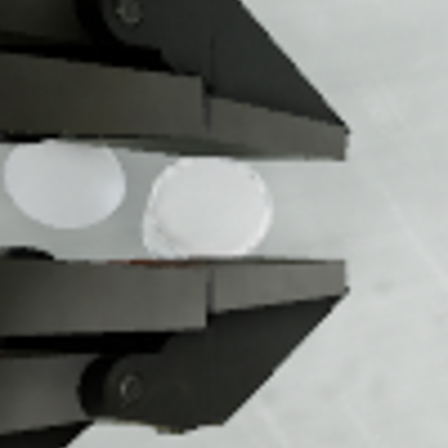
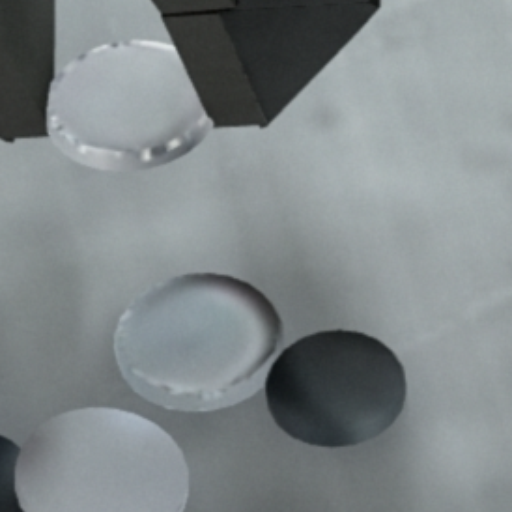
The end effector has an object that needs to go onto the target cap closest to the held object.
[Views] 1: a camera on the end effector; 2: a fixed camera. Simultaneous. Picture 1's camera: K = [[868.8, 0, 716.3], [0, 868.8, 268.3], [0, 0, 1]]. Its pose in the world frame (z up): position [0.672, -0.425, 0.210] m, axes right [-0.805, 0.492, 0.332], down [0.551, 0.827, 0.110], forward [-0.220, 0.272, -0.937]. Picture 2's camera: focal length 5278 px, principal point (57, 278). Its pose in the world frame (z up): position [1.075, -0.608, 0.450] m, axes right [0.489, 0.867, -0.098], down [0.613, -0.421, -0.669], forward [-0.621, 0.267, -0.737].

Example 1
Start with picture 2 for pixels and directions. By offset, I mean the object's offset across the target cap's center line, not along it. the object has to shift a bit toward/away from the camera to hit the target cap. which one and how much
toward, 10 mm
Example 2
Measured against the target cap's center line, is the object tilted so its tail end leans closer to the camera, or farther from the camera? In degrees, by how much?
4° farther
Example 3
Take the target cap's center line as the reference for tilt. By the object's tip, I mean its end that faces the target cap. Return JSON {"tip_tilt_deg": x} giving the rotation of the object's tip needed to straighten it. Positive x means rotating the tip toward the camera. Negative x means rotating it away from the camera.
{"tip_tilt_deg": -4}
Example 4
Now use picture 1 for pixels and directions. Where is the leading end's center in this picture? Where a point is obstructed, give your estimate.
(213, 208)
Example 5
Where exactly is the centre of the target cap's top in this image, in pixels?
(194, 229)
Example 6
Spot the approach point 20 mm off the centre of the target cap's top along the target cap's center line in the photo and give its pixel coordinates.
(169, 236)
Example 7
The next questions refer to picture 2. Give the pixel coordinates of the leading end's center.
(131, 112)
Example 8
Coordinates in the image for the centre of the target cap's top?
(198, 331)
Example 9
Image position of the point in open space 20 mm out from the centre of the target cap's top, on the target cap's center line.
(184, 212)
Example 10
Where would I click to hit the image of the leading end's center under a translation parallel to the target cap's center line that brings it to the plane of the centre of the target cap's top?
(152, 275)
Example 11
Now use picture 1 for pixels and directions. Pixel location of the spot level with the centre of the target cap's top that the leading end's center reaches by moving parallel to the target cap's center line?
(240, 202)
